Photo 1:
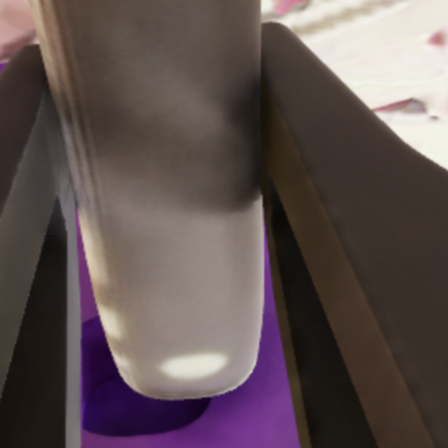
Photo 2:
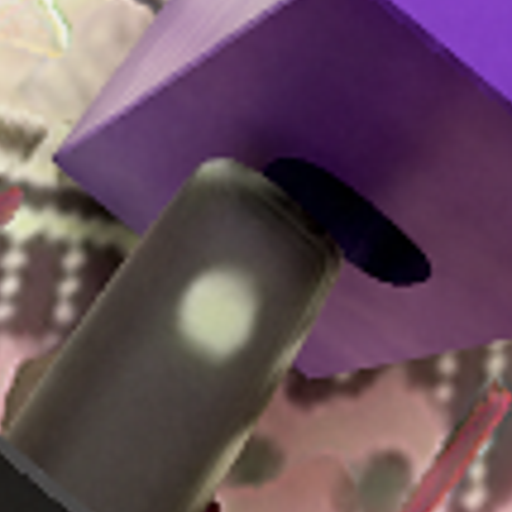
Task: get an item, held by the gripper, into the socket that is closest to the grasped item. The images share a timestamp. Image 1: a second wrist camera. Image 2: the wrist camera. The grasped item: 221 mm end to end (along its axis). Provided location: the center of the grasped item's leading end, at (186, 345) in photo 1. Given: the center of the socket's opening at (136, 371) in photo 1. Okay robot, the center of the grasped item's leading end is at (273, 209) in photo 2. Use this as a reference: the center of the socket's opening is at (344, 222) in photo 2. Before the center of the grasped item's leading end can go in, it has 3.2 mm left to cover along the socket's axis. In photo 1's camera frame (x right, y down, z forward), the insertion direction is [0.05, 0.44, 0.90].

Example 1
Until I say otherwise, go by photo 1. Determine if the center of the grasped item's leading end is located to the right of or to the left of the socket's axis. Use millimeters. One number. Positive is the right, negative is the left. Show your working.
Leading end at (186, 345), socket at (136, 371)
Gap along the axis ≈ 3.2 mm
Pushed straight in, it lands at (187, 353)
Its miss has a component of 53.0 px to the right
Scale that way ≈ 7.57 px/mm
Offset = 53.0 / 7.57 = 7.0 mm
Final answer: 7.0
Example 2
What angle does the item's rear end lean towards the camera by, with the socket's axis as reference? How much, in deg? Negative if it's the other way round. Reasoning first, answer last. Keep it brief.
If it were straight, the item would be seen about 20° from end-on
It's seen about 21° from end-on
Its rear end leans 21 - 20 = 1° further from the camera, so its leading end points nearer to the camera
Final answer: -1
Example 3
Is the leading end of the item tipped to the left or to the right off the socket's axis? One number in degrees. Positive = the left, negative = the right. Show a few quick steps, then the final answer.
Leading end at (186, 345)
50 mm back along its center line: (165, 162)
If it were straight, that would be at (163, 169)
The difference has a component of 3.0 px to the right
At about 10.33 px/mm, that's 3.0 / 10.33 = 0.3 mm
Its rear end leans asin(0.3 / 50) = 0° that way
Final answer: 0
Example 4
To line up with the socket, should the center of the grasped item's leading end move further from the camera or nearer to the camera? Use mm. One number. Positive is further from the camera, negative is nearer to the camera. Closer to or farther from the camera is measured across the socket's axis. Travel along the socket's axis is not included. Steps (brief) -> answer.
Photo 1: leading end at (186, 345), socket at (136, 371)
Photo 2: leading end at (273, 209), socket at (344, 222)
Let g be the gap along the axis, d the offset away from photo 1's camera, and s the offset to the right in photo 1
s ≈ 7.0 mm
In photo 1 it looks 1.7 mm out along the axis: 0.33 g + 0.94 d - 0.06 s = 1.7
In photo 2 it looks 3.0 mm out along the axis: 0.94 g + 0.34 d - 0.06 s = 3.0
Solving: g = 3.2 mm, d = 1.1 mm
Final answer: -1.1
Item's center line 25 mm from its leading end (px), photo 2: (135, 422)
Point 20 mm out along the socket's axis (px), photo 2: (243, 391)
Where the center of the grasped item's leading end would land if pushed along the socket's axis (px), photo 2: (289, 184)
